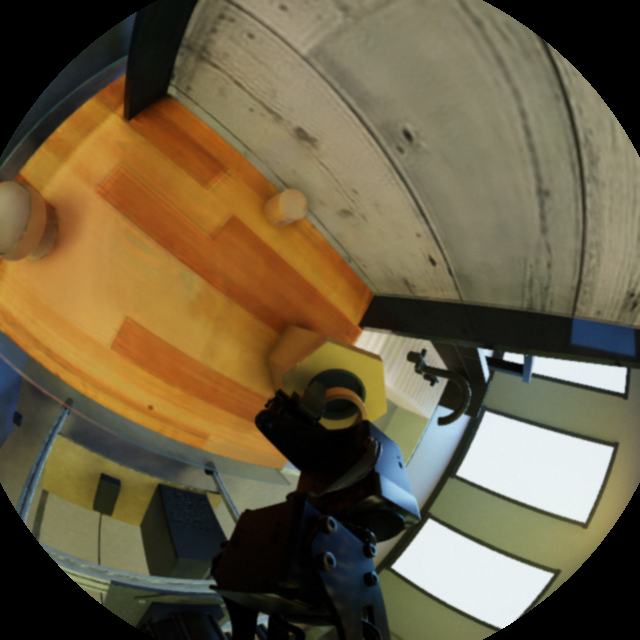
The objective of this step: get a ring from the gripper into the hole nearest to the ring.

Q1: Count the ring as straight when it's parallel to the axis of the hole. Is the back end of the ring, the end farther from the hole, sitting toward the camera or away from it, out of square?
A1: Toward the camera
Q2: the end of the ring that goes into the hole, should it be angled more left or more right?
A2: right
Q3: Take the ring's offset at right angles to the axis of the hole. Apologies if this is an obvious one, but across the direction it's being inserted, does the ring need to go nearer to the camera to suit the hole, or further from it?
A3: nearer
